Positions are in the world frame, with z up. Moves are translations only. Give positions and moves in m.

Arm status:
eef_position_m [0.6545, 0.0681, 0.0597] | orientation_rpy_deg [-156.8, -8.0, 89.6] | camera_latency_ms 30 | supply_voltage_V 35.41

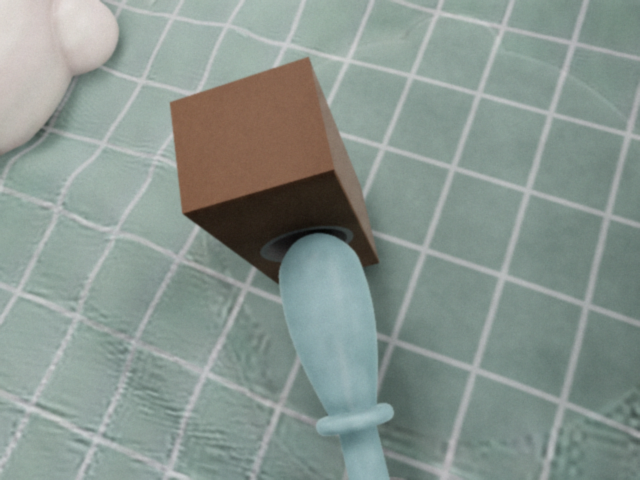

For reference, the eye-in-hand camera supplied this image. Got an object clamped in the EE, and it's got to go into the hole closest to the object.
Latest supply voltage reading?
35.41 V
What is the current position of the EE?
[0.6545, 0.0681, 0.0597]
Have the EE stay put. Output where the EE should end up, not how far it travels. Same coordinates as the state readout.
[0.6545, 0.0681, 0.0597]
